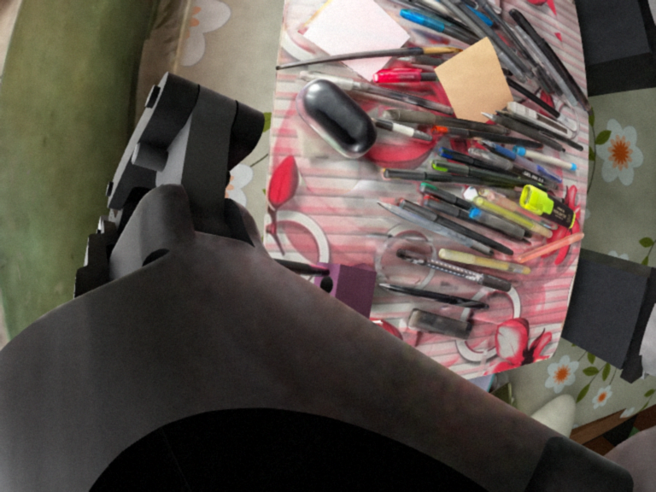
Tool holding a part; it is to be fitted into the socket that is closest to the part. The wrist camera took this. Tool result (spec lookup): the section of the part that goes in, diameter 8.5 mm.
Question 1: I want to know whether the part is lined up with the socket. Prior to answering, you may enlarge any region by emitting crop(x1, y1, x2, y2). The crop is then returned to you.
crop(260, 230, 360, 330)
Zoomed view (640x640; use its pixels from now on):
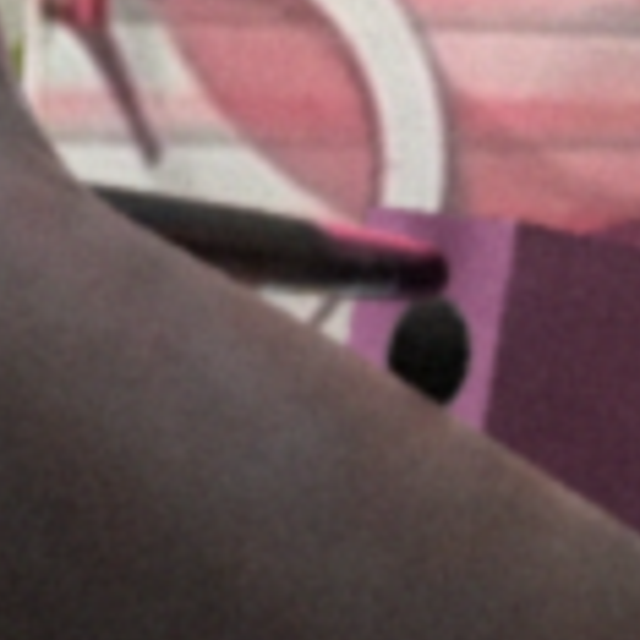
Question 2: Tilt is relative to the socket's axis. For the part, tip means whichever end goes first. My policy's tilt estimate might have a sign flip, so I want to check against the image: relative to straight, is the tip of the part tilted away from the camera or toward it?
The tip is tilted away from the camera.
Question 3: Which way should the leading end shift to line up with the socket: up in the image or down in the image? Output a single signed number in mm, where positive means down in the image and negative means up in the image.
9.5
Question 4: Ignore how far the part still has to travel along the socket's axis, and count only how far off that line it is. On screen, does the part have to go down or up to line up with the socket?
Down
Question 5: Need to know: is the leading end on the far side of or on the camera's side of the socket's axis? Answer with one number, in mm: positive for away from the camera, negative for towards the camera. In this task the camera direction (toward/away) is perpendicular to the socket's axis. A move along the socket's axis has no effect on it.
0.9
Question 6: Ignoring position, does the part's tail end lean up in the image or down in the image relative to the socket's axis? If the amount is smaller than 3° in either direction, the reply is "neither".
neither
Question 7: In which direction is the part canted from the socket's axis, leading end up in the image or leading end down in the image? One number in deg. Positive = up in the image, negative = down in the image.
2
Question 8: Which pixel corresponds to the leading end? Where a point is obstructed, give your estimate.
(433, 274)
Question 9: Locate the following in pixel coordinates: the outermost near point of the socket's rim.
(467, 363)
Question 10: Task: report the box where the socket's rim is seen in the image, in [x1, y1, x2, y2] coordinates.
[389, 299, 468, 412]
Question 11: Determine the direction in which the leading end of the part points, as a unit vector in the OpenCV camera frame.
[0.67, 0.15, 0.73]
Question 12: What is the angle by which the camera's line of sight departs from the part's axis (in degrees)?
42°
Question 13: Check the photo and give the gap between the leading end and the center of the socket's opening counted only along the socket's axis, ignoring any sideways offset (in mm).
0.5 mm
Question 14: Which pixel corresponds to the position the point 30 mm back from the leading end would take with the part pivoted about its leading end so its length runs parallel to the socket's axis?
(235, 236)
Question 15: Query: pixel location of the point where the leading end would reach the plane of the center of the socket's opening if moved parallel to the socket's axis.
(436, 275)
